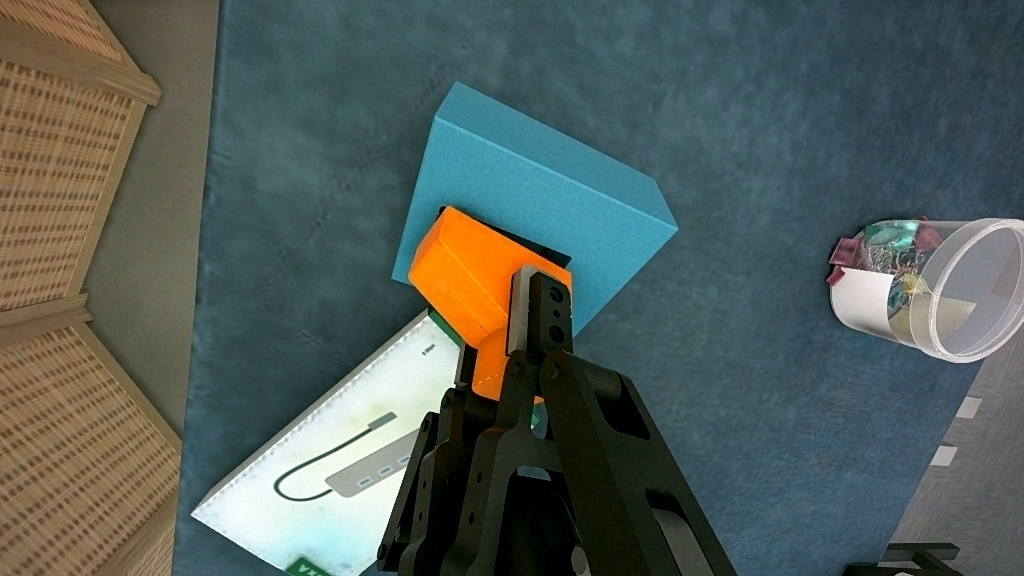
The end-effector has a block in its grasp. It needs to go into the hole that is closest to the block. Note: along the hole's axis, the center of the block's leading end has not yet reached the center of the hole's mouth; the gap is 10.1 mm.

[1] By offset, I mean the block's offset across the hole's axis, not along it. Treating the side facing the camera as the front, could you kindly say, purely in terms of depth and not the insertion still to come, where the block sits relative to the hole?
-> In front of it
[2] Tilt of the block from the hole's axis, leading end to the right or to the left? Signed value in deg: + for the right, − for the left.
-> 1
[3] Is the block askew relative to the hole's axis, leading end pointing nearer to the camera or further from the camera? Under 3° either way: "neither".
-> nearer
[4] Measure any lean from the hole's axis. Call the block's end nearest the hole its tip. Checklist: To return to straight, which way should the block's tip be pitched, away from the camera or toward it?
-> The tip should be pitched 9° away from the camera.
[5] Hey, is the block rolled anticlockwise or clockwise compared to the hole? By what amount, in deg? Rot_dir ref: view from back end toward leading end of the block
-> 11° clockwise
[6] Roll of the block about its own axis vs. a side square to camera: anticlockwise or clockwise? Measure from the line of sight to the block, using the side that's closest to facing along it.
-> clockwise
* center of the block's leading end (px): (496, 260)
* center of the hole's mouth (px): (496, 257)
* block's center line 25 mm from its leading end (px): (488, 306)
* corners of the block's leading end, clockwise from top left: (447, 203), (572, 273), (531, 301), (417, 246)
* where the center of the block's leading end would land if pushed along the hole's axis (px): (498, 246)
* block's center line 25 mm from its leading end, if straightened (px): (490, 300)
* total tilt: 9°
